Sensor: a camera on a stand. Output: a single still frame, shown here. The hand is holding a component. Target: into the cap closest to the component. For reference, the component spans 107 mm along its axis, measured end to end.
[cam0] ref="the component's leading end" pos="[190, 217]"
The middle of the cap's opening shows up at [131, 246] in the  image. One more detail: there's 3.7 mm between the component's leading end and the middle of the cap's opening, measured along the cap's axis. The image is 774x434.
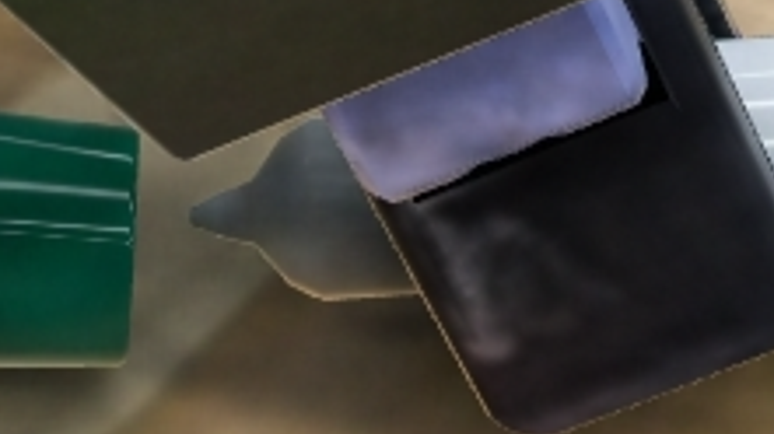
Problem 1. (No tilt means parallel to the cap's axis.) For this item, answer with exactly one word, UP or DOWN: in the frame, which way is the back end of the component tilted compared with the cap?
UP
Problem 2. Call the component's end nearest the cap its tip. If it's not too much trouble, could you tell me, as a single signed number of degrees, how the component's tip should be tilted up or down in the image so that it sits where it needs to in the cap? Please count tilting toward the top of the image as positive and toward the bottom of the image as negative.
+7.1°
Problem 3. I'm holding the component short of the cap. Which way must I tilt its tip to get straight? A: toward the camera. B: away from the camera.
A
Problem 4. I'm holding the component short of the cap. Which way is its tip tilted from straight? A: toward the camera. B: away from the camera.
B
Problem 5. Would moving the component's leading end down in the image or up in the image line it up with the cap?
Down
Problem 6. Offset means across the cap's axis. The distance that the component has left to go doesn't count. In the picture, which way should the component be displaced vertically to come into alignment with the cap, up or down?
Down
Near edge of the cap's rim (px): [133, 247]
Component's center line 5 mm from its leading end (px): [267, 211]
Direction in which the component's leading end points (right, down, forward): [-0.99, 0.08, 0.08]
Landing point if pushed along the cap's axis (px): [133, 214]
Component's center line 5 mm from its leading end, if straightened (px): [267, 221]
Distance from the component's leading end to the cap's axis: 2.3 mm
